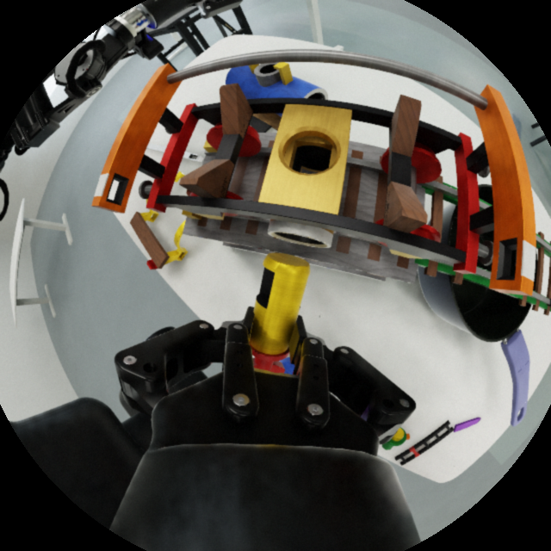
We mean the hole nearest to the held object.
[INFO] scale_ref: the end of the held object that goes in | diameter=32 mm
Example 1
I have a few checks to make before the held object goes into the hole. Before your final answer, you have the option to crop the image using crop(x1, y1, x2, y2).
crop(150, 190, 410, 450)
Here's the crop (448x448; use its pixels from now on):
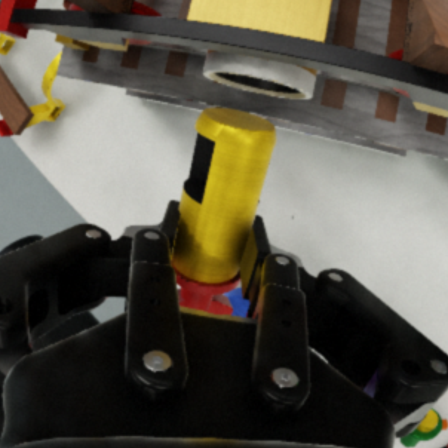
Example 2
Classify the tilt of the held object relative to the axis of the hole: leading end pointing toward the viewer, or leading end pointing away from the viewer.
toward
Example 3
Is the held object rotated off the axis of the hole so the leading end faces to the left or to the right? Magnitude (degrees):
1° right
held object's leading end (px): (239, 118)
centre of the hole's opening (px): (257, 85)
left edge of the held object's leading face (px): (201, 109)
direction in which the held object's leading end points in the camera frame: [0.21, -0.92, -0.32]
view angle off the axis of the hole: 83°
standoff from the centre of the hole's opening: 13.3 mm
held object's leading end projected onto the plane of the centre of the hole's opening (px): (246, 84)
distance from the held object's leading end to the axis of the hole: 6.8 mm
